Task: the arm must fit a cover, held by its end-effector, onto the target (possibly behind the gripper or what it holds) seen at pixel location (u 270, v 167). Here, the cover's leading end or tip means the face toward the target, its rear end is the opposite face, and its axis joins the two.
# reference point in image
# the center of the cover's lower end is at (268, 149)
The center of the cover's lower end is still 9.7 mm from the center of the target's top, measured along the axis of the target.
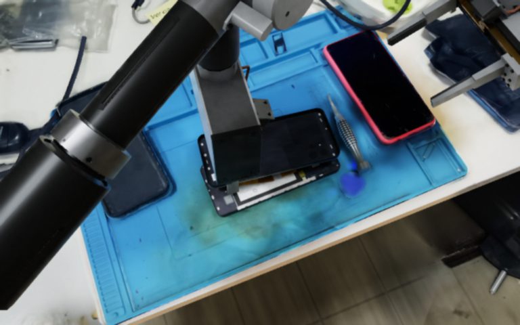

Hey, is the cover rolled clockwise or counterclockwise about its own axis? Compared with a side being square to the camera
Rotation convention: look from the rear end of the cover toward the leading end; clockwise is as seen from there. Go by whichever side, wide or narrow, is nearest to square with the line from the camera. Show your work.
Across its leading end, its midline runs from (205, 164) to (329, 134)
Square to the camera, that would run from (203, 149) to (333, 149)
So it's rolled about 16° counterclockwise
So: Counterclockwise

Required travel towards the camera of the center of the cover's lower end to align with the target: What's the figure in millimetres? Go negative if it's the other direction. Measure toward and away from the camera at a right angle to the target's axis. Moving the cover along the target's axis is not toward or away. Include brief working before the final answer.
Leading end at (268, 149), target at (270, 167)
Gap along the axis ≈ 9.7 mm
Pushed straight on, it lands at (268, 152)
Its miss has a component of 14.6 px farther from the camera
Scale that way ≈ 0.72 px/mm
Offset = 14.6 / 0.72 = 20.3 mm
So: 20.3

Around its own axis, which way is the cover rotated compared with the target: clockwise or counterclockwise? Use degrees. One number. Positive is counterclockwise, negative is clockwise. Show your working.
Across its leading end, its midline runs from (205, 164) to (329, 134)
Matched to the target, that would run from (207, 171) to (326, 128)
So it's rolled about 7° clockwise
So: -7

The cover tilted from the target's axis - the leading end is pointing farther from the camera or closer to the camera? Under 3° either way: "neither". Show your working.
If it were straight, the cover would be seen about 27° from end-on
It's seen about 31° from end-on
Its rear end leans 31 - 27 = 4° farther from the camera, so its leading end points closer to the camera
So: Closer

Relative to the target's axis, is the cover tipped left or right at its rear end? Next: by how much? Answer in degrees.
Right, 1°
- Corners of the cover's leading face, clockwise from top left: (199, 140), (320, 112), (339, 157), (211, 189)
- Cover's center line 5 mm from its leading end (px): (268, 146)
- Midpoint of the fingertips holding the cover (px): (225, 161)
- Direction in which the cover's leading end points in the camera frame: [0.01, 0.50, 0.87]
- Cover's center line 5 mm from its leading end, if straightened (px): (268, 147)
